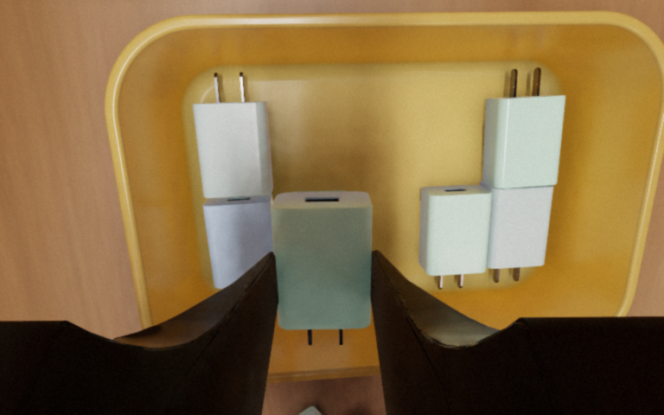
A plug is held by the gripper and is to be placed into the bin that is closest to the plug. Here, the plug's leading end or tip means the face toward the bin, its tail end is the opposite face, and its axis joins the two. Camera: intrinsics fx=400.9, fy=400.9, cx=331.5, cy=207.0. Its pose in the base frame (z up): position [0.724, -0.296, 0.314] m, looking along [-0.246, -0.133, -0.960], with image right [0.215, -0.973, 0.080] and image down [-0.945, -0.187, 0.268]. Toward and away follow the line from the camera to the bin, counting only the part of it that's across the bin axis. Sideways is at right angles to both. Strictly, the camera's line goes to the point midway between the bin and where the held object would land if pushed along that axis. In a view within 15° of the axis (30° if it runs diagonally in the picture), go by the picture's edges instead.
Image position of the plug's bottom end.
(324, 247)

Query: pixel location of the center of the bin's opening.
(401, 216)

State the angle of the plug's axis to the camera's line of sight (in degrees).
22 degrees

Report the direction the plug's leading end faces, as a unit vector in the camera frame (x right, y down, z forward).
[0.00, -0.28, 0.96]

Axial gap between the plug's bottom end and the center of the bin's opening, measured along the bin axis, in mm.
10.9 mm

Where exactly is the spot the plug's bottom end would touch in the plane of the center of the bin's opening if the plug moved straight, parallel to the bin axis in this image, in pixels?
(322, 238)

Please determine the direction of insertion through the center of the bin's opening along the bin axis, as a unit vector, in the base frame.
[0.00, 0.00, -1.00]

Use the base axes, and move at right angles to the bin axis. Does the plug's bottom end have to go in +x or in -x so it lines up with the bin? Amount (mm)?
+x, 16.5 mm

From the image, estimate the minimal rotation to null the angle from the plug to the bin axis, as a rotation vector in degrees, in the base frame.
[4, 2, 0]

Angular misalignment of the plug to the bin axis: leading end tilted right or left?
right

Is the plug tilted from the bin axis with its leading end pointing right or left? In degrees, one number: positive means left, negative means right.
-4

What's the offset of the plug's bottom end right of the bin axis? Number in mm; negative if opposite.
-35.5

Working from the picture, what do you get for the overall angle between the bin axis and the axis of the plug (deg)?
5 degrees
